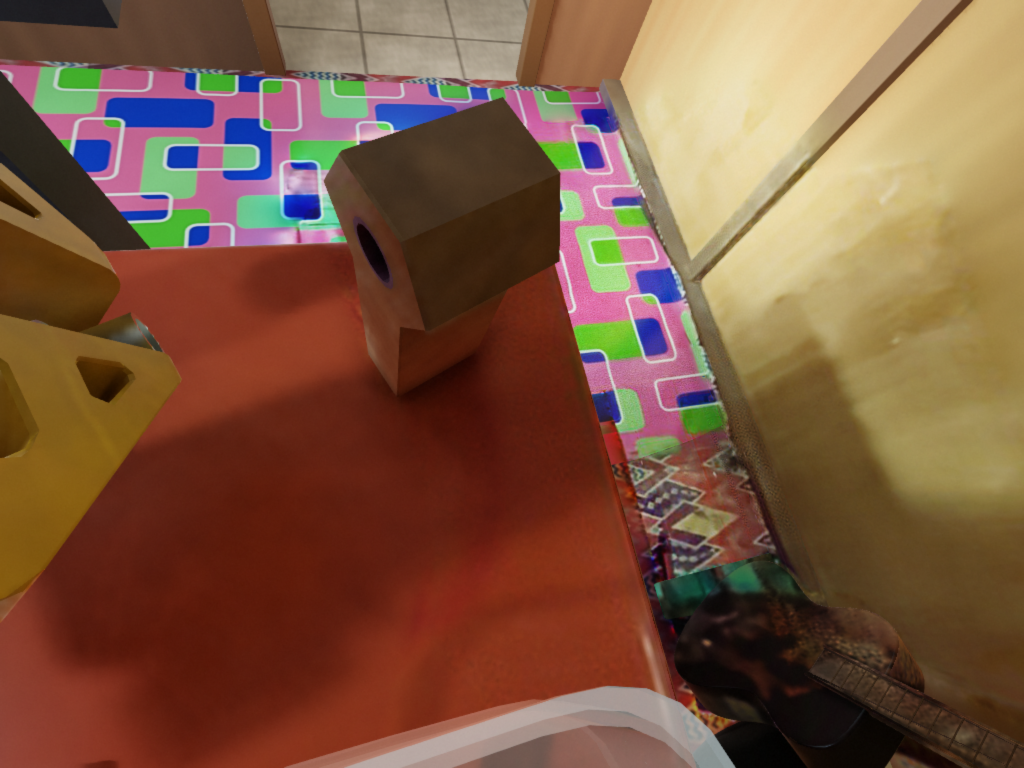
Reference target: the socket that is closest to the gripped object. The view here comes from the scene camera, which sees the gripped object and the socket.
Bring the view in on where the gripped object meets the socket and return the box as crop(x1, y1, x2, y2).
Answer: crop(40, 70, 440, 470)
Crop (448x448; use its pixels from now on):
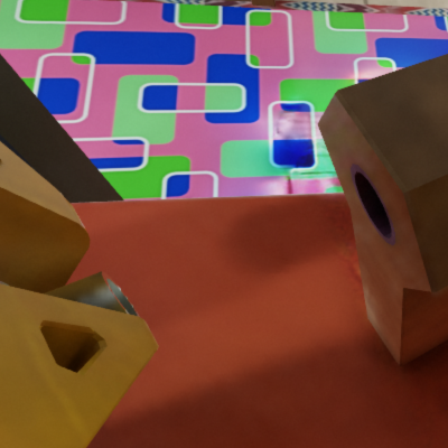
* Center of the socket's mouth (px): x=373, y=206
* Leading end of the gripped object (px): x=123, y=300
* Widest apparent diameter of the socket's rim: 75 px
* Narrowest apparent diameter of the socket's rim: 17 px
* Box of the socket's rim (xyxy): [354, 171, 391, 238]
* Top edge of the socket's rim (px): x=355, y=171
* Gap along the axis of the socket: 0.033 m
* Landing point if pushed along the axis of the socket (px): x=363, y=198
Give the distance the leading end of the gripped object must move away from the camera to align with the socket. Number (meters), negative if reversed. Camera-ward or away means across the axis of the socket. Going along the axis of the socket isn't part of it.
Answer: -0.003
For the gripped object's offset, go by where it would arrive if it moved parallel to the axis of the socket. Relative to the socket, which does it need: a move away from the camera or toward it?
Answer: toward
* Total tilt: 2°
